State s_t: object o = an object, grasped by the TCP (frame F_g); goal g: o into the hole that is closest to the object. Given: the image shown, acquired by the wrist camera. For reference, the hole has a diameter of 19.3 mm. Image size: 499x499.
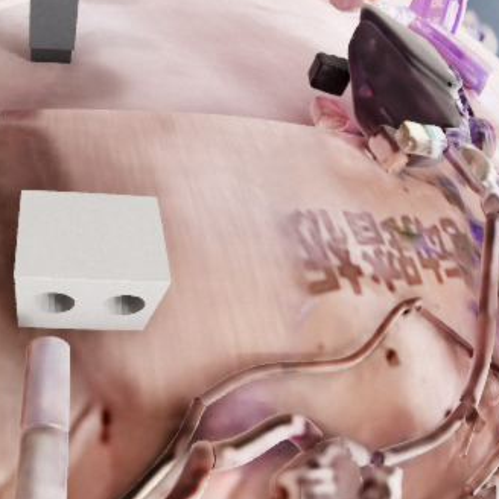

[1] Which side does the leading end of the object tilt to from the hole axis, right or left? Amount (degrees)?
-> Right, 0.7°

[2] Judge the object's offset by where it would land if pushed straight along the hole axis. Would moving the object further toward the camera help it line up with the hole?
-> Yes

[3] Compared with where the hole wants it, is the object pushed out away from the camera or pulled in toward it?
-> Pushed out

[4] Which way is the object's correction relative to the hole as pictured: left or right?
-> Right

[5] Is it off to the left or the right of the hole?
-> left

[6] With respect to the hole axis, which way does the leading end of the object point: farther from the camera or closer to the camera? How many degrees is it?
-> Farther, 11.3°
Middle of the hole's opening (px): x=52, y=303
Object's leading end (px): x=48, y=347
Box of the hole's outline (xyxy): [29, 292, 75, 313]
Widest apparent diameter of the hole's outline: 46 px
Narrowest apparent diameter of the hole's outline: 21 px
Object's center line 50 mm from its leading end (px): x=42, y=460
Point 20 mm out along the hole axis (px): x=50, y=347
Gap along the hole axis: 16.0 mm
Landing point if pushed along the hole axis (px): x=49, y=313
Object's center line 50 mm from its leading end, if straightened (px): x=43, y=464
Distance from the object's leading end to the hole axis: 10.2 mm
